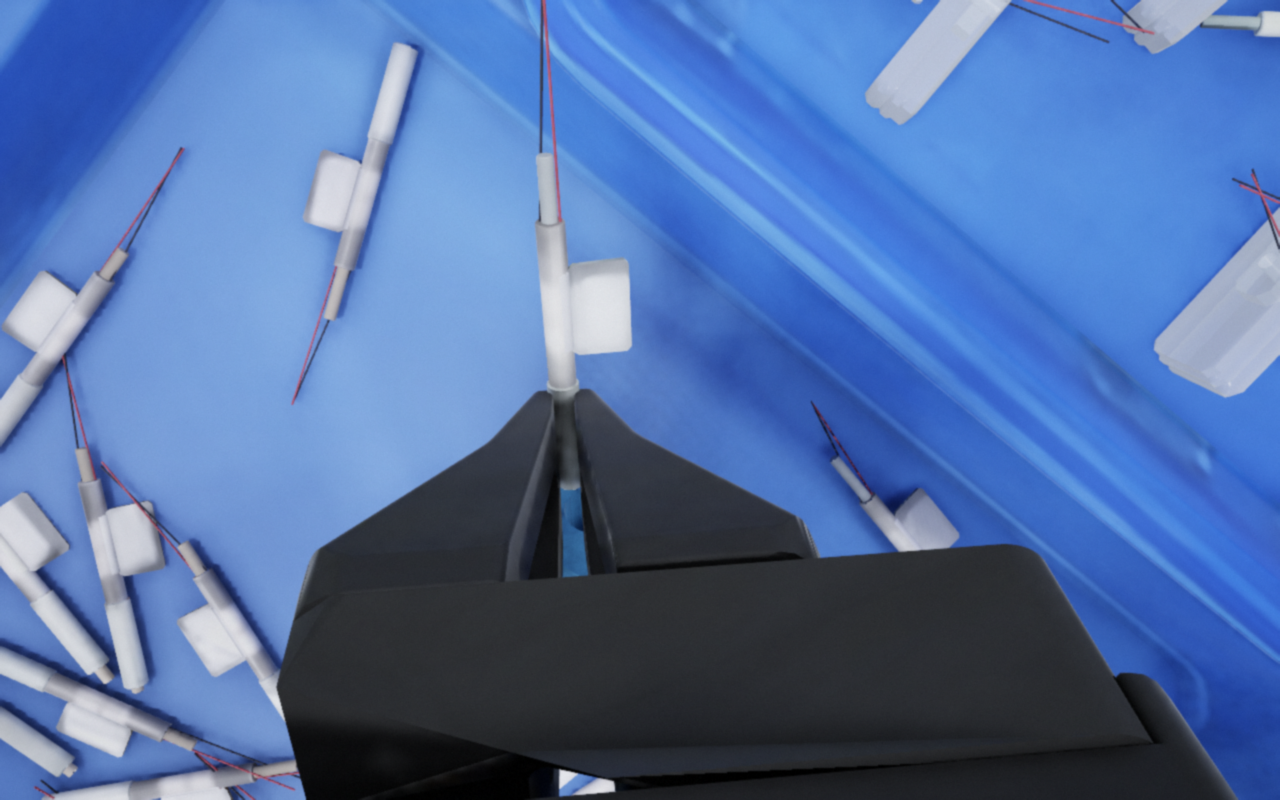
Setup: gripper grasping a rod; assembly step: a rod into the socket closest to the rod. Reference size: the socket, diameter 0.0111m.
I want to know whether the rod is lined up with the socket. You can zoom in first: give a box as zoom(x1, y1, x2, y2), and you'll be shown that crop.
zoom(410, 320, 770, 680)
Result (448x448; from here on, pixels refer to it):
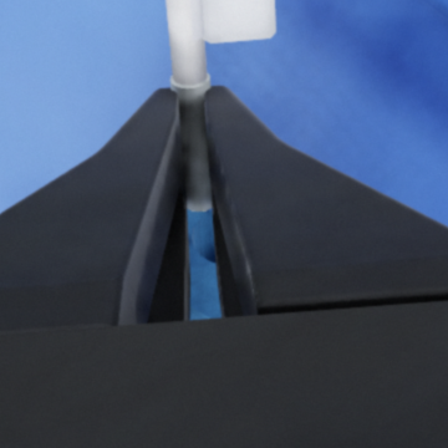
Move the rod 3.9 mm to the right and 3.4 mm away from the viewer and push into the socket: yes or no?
No. Tilt the rod's rear end 13° toward the viewer, pivoting on its leading end. Then make that move, and slide it straight in.
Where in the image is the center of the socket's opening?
(229, 235)
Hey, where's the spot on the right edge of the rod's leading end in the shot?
(218, 200)
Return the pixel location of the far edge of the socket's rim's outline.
(227, 206)
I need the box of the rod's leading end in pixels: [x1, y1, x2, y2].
[181, 190, 218, 213]
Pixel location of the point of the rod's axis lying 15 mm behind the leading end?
(193, 110)
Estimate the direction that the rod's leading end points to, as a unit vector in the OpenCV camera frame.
[0.03, 0.85, 0.53]
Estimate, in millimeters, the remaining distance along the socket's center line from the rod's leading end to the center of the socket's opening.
11.8 mm
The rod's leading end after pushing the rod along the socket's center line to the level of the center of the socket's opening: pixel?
(204, 255)
